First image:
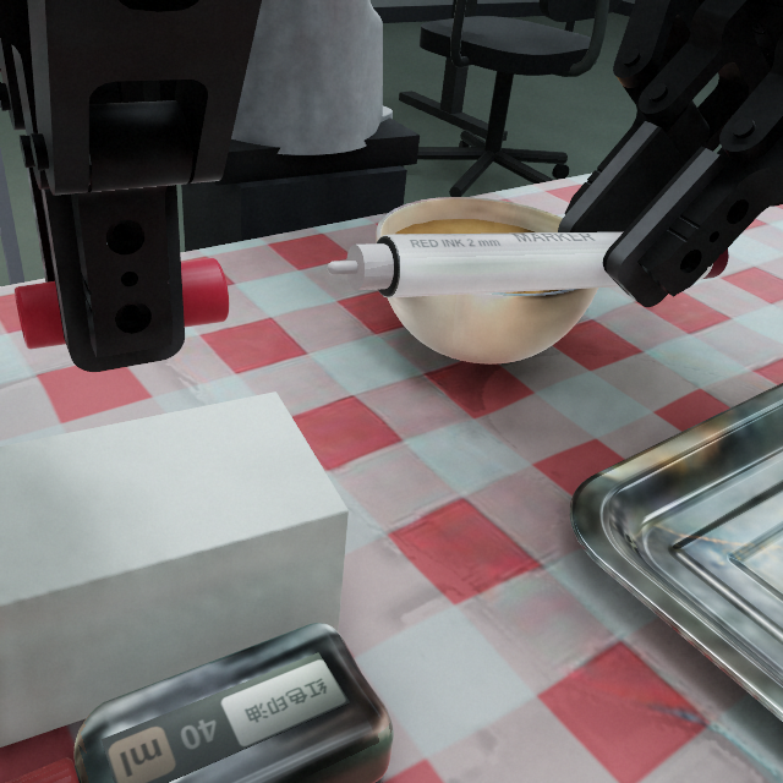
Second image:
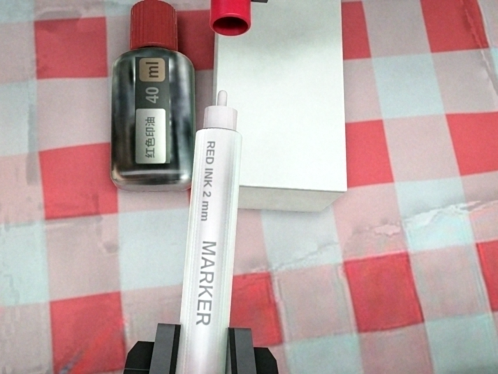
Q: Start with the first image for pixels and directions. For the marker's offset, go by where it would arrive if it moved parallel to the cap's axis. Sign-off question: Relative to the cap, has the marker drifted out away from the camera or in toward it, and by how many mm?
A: In toward the camera, 3.4 mm
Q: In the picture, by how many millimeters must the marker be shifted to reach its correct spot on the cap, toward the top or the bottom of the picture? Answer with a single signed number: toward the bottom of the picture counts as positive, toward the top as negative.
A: +1.3 mm
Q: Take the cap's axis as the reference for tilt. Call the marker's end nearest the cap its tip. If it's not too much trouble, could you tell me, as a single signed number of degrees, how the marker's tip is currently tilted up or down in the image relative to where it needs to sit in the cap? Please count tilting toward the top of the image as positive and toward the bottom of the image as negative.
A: +6°
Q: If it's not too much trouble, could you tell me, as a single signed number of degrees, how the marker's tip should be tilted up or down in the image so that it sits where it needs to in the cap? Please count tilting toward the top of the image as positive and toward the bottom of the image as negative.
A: -6°
